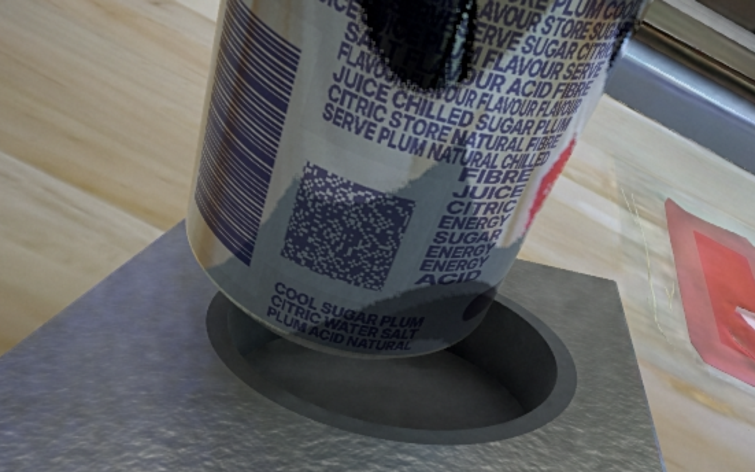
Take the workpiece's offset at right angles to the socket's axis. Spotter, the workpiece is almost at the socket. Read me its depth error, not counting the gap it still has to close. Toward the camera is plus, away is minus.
-6.8 mm
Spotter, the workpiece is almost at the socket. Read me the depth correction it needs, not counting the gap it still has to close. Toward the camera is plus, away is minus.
+6.8 mm
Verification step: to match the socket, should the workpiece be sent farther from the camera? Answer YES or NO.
NO
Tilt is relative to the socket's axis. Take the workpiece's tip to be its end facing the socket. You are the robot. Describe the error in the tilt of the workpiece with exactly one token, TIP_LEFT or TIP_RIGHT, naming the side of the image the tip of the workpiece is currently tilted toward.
TIP_LEFT
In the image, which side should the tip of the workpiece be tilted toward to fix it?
Right
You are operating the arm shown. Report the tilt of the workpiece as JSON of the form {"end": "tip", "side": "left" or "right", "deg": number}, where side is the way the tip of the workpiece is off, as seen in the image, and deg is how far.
{"end": "tip", "side": "left", "deg": 8.7}
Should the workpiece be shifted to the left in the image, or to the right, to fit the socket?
It should be shifted to the right.
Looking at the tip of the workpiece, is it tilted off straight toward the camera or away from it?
Away
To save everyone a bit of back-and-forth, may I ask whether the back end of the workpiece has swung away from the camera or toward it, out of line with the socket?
Toward
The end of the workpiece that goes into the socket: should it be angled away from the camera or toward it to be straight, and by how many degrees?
Toward the camera, 14.1°
